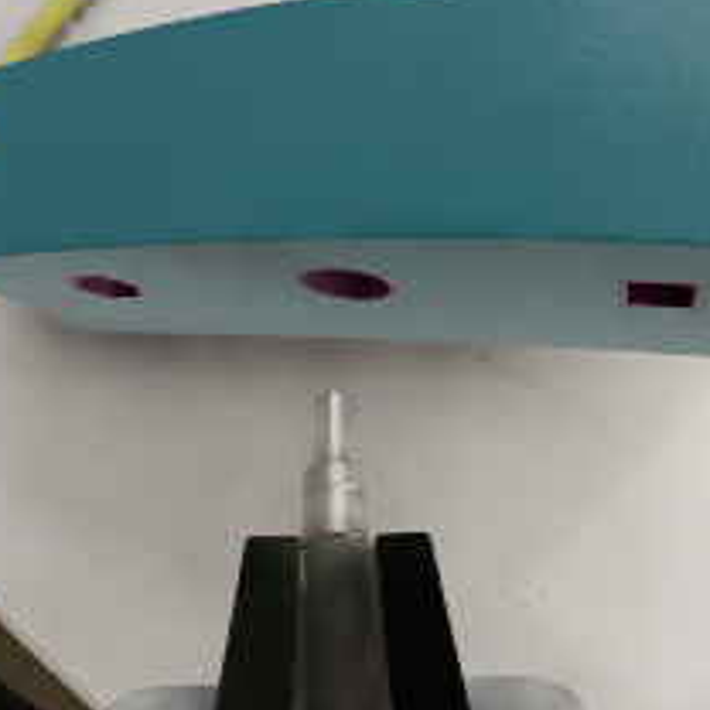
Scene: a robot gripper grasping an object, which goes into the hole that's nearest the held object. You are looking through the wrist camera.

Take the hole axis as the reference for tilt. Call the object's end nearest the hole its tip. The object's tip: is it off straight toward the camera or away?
Away, by 18°.
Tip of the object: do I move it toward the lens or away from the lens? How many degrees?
Toward the lens, 18°
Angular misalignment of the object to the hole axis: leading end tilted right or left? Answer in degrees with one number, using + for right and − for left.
-8
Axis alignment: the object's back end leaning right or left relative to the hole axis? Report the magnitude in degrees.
right, 8 degrees
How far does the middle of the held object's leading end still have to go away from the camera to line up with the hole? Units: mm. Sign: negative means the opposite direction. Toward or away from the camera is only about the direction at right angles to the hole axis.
-0.1
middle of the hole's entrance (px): [346, 285]
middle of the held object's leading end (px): [331, 400]
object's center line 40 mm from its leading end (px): [341, 675]
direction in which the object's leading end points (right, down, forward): [-0.03, -0.90, 0.43]
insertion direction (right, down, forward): [0.13, -0.98, 0.13]
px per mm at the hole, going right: 6.6
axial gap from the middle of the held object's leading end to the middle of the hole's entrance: 17.9 mm
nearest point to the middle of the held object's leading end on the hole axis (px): [331, 400]
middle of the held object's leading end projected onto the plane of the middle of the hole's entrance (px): [347, 285]
